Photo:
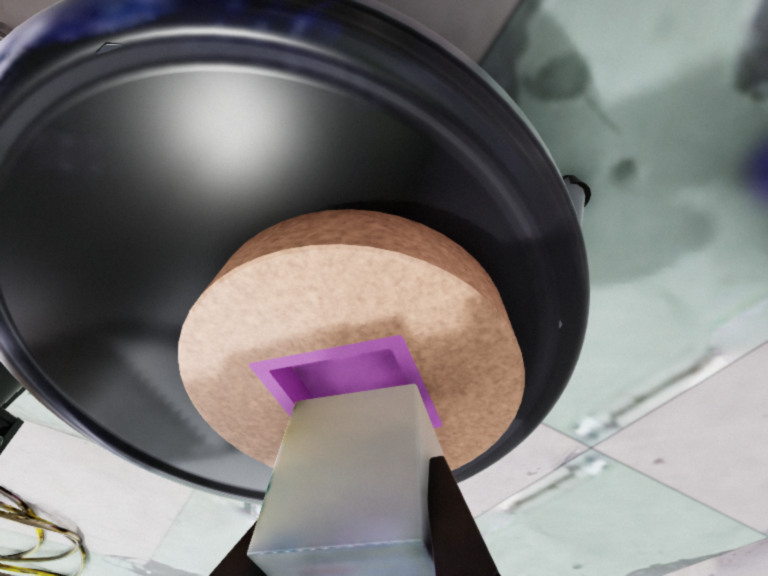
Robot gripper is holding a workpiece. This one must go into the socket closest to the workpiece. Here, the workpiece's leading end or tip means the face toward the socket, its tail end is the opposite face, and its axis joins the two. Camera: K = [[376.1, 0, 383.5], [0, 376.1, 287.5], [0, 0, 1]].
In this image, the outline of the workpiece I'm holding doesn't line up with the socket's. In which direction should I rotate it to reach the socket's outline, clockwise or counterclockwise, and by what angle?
Counterclockwise, 2°.
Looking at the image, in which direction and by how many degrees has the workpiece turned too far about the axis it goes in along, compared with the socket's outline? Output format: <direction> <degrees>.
clockwise 2
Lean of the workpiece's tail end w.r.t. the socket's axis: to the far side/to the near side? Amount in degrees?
near side, 4°
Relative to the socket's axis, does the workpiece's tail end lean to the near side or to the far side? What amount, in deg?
near side, 4°
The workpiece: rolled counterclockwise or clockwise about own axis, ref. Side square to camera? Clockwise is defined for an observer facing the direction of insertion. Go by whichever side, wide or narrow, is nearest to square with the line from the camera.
counterclockwise
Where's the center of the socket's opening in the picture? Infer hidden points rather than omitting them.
[350, 396]
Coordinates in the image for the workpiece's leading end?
[372, 428]
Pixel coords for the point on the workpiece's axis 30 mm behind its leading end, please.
[363, 527]
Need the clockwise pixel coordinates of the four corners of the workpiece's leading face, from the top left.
[295, 400], [418, 377], [443, 453], [334, 469]
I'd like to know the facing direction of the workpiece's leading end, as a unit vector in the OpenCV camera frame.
[0.05, -0.50, 0.87]
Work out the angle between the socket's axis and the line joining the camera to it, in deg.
50°
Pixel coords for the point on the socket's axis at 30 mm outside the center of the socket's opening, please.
[337, 483]
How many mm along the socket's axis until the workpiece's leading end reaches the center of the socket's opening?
12 mm
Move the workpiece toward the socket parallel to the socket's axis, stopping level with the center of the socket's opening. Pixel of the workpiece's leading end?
[374, 398]
